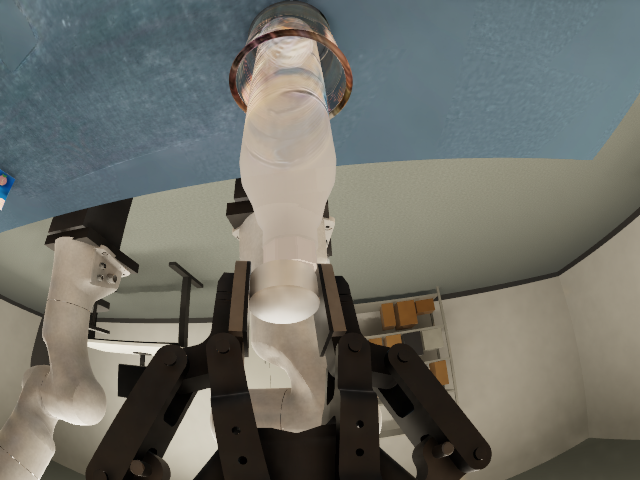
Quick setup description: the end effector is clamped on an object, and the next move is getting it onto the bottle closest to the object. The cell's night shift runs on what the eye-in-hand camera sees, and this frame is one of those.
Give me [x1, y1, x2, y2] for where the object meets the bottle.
[210, 210, 340, 340]
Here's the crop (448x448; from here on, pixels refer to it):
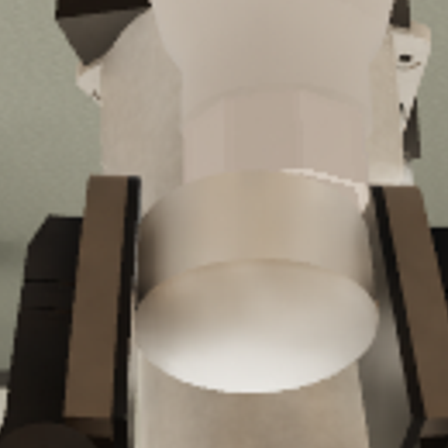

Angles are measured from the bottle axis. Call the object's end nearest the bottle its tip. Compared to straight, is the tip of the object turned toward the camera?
No

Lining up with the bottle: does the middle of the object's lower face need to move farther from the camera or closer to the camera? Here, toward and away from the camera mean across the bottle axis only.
Closer

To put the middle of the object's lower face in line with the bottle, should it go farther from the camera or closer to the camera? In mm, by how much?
Closer, 2 mm

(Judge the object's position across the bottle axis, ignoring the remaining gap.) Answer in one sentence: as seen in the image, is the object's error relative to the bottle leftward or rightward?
Its error is leftward.
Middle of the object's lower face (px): (252, 246)
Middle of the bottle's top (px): (280, 207)
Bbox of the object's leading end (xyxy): [136, 170, 368, 310]
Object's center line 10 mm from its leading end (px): (254, 310)
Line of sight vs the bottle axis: 68°
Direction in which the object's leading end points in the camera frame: [-0.11, -0.71, 0.70]
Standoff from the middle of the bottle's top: 4 mm
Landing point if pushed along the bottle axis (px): (250, 215)
